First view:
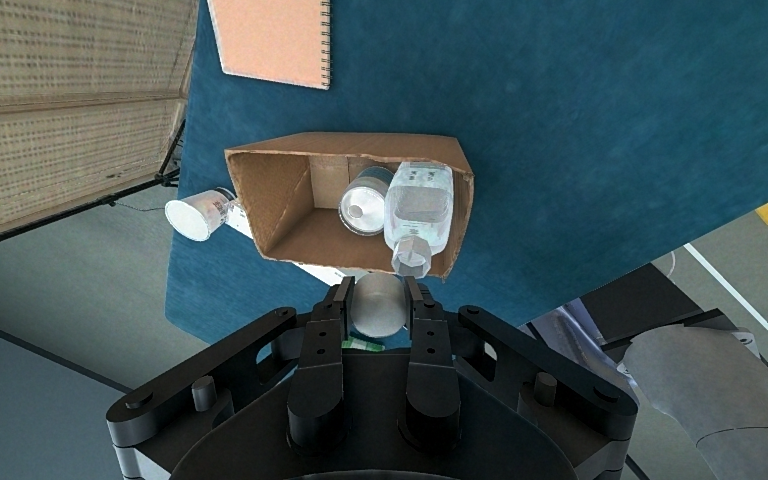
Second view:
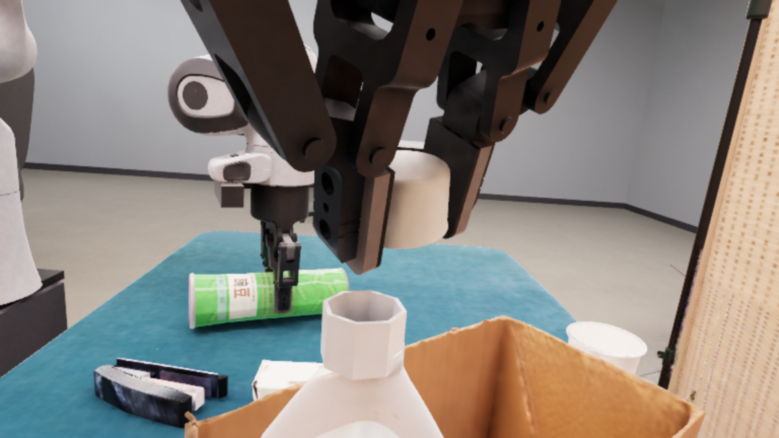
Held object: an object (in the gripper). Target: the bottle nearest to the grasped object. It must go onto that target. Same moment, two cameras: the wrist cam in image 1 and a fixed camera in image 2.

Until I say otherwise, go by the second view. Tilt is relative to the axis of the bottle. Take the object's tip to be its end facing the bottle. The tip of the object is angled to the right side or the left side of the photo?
It is angled to the right side.
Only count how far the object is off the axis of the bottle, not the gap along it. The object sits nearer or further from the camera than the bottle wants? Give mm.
Further, 15.3 mm.
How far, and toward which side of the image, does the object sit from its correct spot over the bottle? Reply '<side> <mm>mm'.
right 9.0mm
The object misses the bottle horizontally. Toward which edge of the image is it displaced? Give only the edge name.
right
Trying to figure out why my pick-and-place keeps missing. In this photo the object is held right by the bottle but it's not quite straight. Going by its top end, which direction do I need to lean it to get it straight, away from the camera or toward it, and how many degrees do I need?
Away from the camera, 14°
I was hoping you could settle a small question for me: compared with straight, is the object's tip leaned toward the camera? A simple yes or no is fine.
No
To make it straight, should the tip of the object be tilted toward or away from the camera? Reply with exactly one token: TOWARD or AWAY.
TOWARD
